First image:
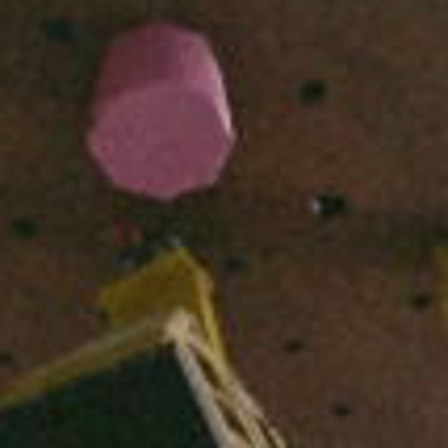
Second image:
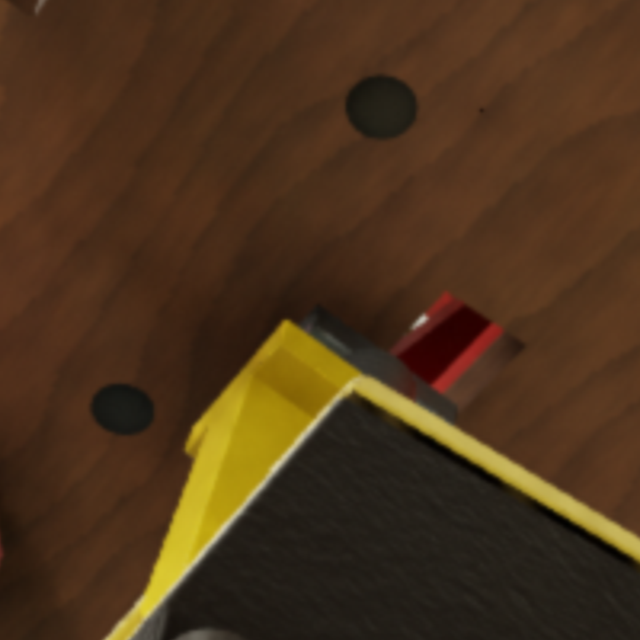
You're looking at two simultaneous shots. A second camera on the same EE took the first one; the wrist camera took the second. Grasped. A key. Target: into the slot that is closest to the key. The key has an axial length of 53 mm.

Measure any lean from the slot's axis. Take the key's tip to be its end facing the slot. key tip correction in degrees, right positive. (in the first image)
7.4
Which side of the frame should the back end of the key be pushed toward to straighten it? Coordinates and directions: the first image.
Left
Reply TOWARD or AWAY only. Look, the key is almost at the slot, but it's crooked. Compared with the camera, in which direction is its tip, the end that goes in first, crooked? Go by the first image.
AWAY
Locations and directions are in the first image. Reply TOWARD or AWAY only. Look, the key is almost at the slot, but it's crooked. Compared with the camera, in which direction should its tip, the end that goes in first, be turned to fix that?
TOWARD
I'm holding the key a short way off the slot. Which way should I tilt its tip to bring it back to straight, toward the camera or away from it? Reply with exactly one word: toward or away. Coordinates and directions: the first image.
toward
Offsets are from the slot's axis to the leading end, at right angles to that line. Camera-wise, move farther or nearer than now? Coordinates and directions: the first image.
Farther
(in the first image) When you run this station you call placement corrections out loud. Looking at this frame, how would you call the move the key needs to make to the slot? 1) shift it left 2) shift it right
1
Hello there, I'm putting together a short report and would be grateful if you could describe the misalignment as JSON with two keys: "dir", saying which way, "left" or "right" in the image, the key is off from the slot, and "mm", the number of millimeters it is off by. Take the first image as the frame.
{"dir": "right", "mm": 4.1}
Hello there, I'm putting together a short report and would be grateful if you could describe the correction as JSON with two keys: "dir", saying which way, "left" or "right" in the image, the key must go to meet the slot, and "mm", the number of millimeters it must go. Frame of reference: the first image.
{"dir": "left", "mm": 4.1}
